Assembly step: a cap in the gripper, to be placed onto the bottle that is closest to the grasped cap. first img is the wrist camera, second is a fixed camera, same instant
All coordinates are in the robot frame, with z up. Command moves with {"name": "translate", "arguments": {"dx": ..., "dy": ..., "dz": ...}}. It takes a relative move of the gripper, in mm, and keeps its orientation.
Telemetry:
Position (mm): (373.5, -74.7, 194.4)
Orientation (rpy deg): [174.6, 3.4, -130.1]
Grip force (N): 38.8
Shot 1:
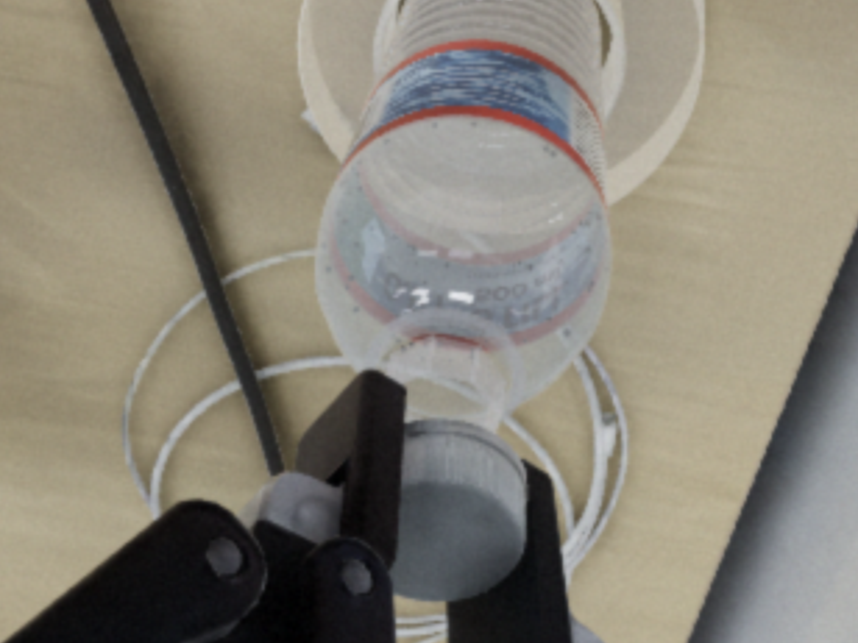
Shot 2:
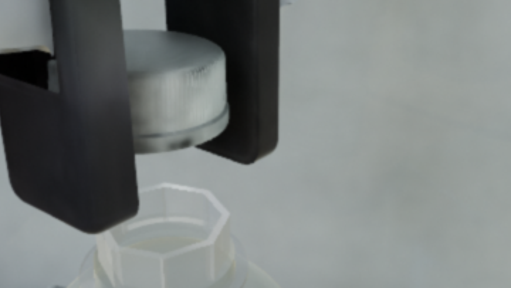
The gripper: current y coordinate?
-74.7 mm
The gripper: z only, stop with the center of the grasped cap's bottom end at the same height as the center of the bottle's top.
{"name": "translate", "arguments": {"dx": 0.0, "dy": 0.0, "dz": -18.3}}
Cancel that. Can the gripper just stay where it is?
{"name": "translate", "arguments": {"dx": 0.0, "dy": 0.0, "dz": 0.0}}
